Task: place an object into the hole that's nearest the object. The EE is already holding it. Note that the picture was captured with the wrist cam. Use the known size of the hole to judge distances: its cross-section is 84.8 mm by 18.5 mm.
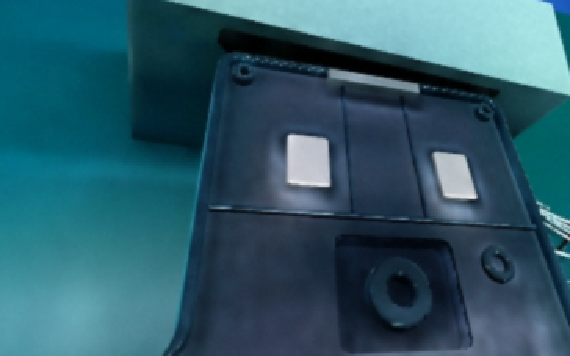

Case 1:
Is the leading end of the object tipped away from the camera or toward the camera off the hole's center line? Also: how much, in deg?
10° away
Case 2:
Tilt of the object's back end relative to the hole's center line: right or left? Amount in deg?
7° right
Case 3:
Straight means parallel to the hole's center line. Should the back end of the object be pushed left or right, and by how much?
Left, 7°
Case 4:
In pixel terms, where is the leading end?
x=363, y=92
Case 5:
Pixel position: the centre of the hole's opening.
x=363, y=77
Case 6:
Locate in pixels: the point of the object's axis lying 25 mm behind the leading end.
x=373, y=165
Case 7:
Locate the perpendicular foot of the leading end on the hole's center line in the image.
x=363, y=89
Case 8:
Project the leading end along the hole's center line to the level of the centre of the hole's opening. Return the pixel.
x=364, y=80
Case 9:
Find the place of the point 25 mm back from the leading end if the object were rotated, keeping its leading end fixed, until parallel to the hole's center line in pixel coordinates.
x=360, y=174
